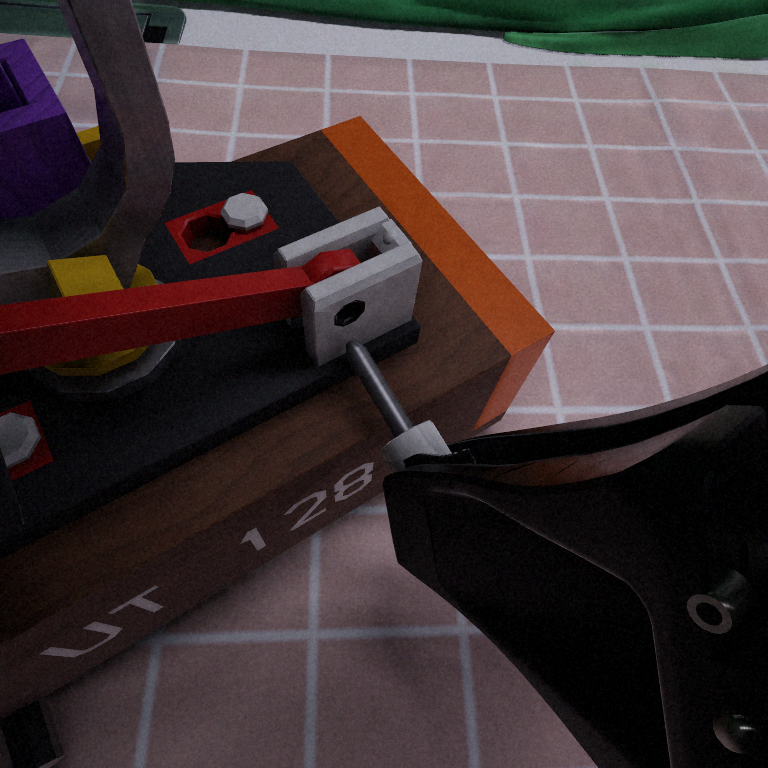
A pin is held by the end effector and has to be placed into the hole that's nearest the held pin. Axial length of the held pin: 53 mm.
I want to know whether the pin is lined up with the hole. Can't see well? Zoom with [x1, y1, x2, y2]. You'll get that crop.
[290, 280, 480, 470]
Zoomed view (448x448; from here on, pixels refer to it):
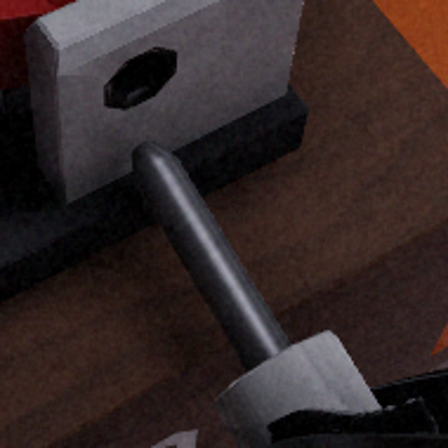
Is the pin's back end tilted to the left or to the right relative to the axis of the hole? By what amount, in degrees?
Left, 4°
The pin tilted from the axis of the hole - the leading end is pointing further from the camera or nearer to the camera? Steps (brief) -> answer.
If it were straight, the pin would be seen about 63° from end-on
It's seen about 70° from end-on
Its back end leans 70 - 63 = 7° further from the camera, so its leading end points nearer to the camera
Answer: Nearer
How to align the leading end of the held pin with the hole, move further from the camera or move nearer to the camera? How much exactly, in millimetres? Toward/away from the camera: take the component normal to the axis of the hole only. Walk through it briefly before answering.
Leading end at (141, 146), hole at (140, 78)
Gap along the axis ≈ 1.2 mm
Pushed straight in, it lands at (135, 138)
Its miss has a component of 45.3 px further from the camera
Scale that way ≈ 4.91 px/mm
Offset = 45.3 / 4.91 = 9.2 mm
Answer: Nearer, 9.2 mm
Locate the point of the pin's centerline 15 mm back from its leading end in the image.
(216, 270)
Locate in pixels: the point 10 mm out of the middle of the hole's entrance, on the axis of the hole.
(196, 156)
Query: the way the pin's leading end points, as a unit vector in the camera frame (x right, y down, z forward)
[-0.50, -0.83, 0.25]
